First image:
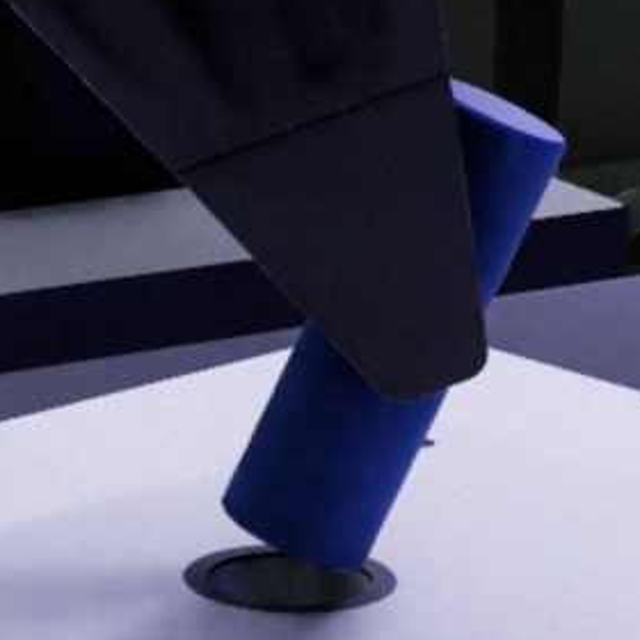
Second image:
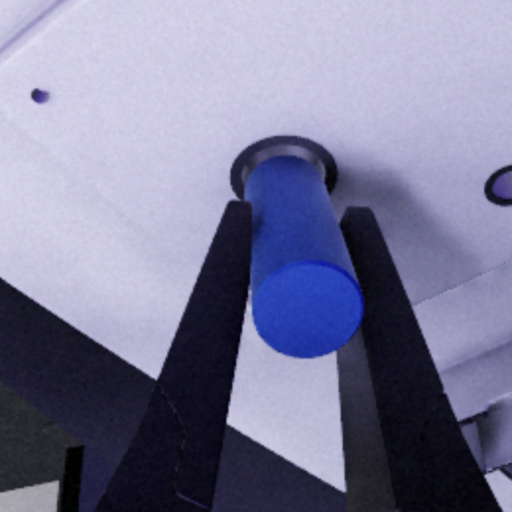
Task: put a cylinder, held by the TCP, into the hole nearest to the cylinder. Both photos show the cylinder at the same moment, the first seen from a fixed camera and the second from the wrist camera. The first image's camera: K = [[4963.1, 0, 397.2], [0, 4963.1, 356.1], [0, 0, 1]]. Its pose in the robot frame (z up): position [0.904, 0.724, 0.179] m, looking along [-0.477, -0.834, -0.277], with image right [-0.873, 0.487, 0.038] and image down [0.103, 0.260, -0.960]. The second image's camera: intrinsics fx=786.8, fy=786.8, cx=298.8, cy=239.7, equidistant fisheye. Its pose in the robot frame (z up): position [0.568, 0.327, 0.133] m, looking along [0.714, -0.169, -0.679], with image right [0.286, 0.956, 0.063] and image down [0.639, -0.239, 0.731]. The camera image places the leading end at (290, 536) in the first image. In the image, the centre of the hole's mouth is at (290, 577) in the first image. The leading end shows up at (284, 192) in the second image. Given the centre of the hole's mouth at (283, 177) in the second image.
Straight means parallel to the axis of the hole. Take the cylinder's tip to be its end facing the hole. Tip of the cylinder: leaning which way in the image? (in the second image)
Left
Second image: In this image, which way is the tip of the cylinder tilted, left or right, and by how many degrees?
Left, 3 degrees
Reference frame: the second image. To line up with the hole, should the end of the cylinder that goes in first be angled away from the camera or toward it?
toward
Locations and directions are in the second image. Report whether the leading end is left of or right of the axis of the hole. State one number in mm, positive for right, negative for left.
0.0
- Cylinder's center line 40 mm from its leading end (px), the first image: (457, 189)
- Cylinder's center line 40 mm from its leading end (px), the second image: (303, 283)
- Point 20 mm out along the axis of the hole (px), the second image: (289, 249)
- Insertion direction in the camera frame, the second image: [-0.06, -0.73, 0.68]
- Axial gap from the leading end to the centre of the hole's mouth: 4.5 mm
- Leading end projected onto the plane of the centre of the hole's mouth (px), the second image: (283, 177)
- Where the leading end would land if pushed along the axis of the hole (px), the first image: (288, 577)
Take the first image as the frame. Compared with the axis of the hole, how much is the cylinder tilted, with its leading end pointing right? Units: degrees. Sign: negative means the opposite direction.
-23
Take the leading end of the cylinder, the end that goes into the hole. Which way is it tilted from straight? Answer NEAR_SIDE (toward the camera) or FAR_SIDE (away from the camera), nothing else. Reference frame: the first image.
NEAR_SIDE
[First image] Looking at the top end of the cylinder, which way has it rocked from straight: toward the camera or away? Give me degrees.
Away from the camera, 3°
